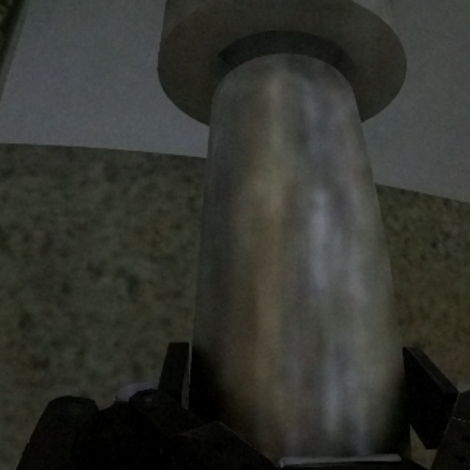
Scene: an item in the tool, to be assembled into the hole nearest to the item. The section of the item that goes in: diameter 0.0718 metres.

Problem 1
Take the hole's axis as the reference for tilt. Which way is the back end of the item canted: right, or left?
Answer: It's canted right.

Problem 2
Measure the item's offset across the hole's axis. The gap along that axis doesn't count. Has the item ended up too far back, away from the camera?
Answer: Yes

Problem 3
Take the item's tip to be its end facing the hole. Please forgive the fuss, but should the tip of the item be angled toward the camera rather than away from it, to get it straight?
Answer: Yes
